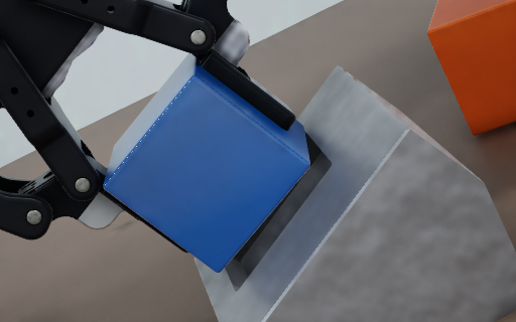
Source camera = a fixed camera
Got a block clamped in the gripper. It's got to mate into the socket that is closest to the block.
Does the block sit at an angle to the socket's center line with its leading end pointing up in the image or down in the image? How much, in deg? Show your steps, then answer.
Leading end at [263, 198]
30 mm back along its center line: [195, 146]
If it were straight, that would be at [193, 150]
The difference has a component of 4.5 px up in the image
At about 2.94 px/mm, that's 4.5 / 2.94 = 1.5 mm
Its back end leans asin(1.5 / 30) = 3° that way, so its leading end points down in the image
Answer: 3 degrees down
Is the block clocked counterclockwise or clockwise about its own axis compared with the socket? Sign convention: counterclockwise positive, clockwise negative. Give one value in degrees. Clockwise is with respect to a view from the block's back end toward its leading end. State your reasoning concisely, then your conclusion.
Across its leading end, its midline runs from [219, 250] to [309, 145]
Matched to the socket, that would run from [219, 253] to [308, 143]
So it's rolled about 7° clockwise
Answer: -7
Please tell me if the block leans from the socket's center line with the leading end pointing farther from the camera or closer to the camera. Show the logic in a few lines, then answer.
If it were straight, the block would be seen about 73° from end-on
It's seen about 78° from end-on
Its back end leans 78 - 73 = 5° farther from the camera, so its leading end points closer to the camera
Answer: closer
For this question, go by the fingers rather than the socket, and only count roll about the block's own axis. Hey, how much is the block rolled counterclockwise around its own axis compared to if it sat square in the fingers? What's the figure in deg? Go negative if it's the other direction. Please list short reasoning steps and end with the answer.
Across its leading end, its midline runs from [219, 250] to [309, 145]
Square in the fingers, that would run from [219, 253] to [308, 143]
So it's rolled about 7° clockwise
Answer: -7
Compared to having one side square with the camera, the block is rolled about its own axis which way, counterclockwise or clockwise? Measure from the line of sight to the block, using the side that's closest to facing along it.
clockwise
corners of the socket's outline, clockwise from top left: [301, 126], [332, 164], [236, 293], [214, 244]
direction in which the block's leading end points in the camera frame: [0.78, 0.60, 0.19]
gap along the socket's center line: 3.4 mm
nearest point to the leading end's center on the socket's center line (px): [262, 201]
